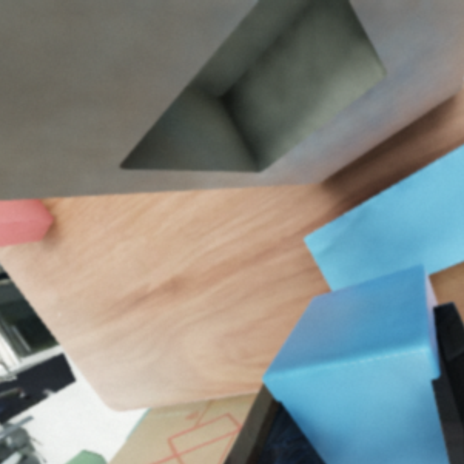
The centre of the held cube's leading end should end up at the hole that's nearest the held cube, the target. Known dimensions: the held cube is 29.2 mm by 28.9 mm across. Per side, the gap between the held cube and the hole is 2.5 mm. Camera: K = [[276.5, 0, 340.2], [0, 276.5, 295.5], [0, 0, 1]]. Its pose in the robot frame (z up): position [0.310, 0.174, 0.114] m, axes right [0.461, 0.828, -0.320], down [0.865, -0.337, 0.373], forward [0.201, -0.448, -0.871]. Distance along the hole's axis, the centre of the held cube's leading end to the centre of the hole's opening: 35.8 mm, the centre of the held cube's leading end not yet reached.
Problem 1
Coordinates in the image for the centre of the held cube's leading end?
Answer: [351, 313]
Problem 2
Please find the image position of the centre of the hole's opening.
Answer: [274, 114]
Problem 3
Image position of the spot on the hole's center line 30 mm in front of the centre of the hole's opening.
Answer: [358, 278]
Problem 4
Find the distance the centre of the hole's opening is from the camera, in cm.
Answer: 5.4 cm
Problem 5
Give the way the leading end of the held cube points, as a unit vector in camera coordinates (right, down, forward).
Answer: [-0.41, -0.83, -0.37]
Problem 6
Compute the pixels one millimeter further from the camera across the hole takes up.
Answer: 3.0
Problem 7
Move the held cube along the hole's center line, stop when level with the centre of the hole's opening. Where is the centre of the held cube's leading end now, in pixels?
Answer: [254, 132]
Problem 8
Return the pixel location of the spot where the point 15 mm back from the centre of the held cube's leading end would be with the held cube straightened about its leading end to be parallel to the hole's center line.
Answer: [384, 375]
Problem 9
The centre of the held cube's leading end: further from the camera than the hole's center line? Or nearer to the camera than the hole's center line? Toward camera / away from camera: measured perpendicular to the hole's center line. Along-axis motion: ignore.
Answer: further
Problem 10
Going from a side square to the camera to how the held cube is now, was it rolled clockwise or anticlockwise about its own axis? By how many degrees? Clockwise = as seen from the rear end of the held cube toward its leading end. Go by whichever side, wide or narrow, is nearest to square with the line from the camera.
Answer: 25° anticlockwise
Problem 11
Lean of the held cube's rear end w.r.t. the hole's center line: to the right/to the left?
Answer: left
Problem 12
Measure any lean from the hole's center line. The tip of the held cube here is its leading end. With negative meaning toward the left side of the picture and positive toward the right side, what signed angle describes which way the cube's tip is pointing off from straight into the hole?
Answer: +2°
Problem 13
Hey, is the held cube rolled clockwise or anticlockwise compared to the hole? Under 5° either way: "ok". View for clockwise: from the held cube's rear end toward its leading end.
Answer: ok
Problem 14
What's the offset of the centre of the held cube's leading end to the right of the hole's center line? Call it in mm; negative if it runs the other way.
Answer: -4.2
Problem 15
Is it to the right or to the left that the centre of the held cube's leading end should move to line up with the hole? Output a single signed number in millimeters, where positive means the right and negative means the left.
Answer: +4.2
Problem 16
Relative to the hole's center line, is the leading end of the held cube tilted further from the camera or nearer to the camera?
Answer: nearer
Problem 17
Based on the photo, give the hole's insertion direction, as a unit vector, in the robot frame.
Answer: [-1.00, 0.00, 0.00]
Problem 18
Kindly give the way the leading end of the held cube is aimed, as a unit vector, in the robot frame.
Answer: [-0.98, 0.11, 0.14]
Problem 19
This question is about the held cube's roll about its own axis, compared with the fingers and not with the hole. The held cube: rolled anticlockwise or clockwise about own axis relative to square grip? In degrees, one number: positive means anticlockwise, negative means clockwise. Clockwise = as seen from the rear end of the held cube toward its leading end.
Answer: +6
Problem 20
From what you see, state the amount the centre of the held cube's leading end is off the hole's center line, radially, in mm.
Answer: 4.7
